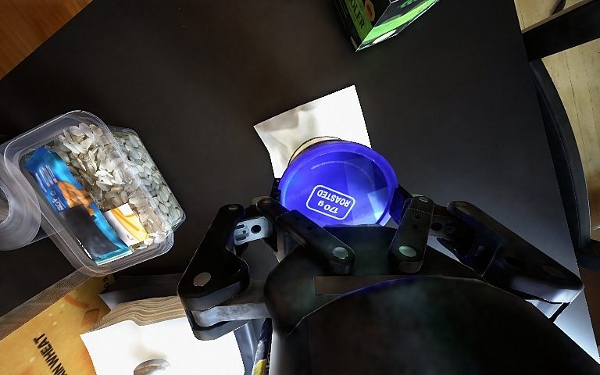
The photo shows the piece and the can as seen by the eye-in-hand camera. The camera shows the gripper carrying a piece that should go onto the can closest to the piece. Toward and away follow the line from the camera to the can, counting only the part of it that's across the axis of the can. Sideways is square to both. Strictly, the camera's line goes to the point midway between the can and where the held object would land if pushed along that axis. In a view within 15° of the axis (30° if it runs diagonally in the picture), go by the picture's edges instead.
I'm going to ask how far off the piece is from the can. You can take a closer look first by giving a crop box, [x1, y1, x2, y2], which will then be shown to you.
[250, 110, 450, 310]
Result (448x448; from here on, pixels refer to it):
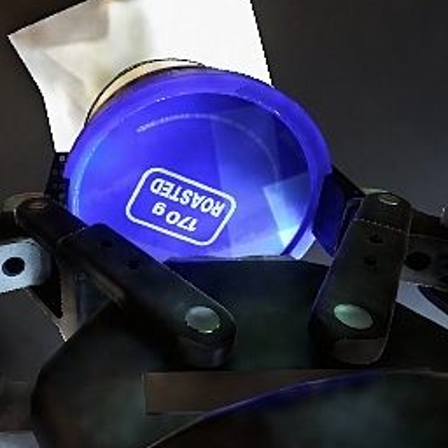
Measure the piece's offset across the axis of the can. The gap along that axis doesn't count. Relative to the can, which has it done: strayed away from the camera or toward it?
away
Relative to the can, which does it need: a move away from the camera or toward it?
toward
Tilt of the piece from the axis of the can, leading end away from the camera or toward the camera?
Toward
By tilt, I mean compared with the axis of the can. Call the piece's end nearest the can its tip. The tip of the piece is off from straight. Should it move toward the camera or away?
away
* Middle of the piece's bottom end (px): (191, 196)
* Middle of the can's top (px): (184, 178)
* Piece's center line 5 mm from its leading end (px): (193, 204)
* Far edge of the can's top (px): (226, 269)
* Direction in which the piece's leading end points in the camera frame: [-0.02, -0.45, 0.89]
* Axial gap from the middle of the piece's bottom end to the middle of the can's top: 17 mm
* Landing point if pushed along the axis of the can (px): (184, 181)
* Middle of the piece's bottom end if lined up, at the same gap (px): (190, 193)
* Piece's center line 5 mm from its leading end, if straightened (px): (193, 201)
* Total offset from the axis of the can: 1 mm
